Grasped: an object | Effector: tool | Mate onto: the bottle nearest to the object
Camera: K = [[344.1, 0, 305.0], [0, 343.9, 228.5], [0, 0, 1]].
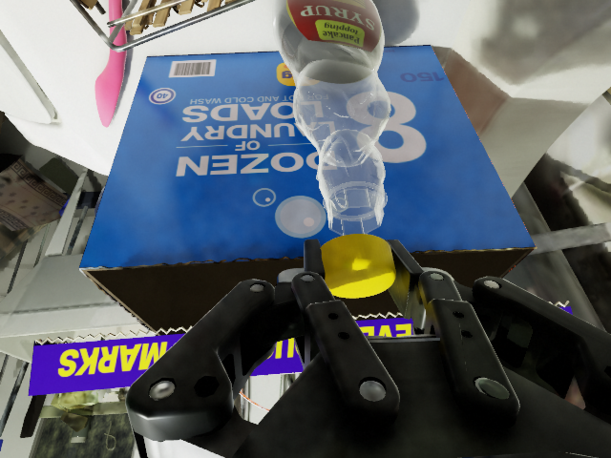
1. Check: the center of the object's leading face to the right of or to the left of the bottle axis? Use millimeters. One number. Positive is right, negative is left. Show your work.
Leading end at [353, 254], bottle at [356, 222]
Gap along the axis ≈ 24.2 mm
Pushed straight on, it lands at [347, 213]
Its miss has a component of 7.2 px left
Scale that way ≈ 1.92 px/mm
Offset = 7.2 / 1.92 = 3.8 mm
Final answer: -3.8
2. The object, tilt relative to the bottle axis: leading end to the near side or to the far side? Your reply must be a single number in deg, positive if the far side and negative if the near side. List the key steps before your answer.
If it were straight, the object would be seen about 62° from end-on
It's seen about 58° from end-on
Its back end leans 62 - 58 = 4° to the near side, so its leading end points to the far side
Final answer: 4
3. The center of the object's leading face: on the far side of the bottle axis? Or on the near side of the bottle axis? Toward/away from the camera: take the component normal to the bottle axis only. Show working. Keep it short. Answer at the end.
Leading end at [353, 254], bottle at [356, 222]
Gap along the axis ≈ 24.2 mm
Pushed straight on, it lands at [347, 213]
Its miss has a component of 10.1 px to the near side
Scale that way ≈ 1.07 px/mm
Offset = 10.1 / 1.07 = 9.4 mm
Final answer: near side
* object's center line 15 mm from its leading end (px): [357, 282]
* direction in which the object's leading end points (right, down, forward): [-0.04, -0.80, 0.60]
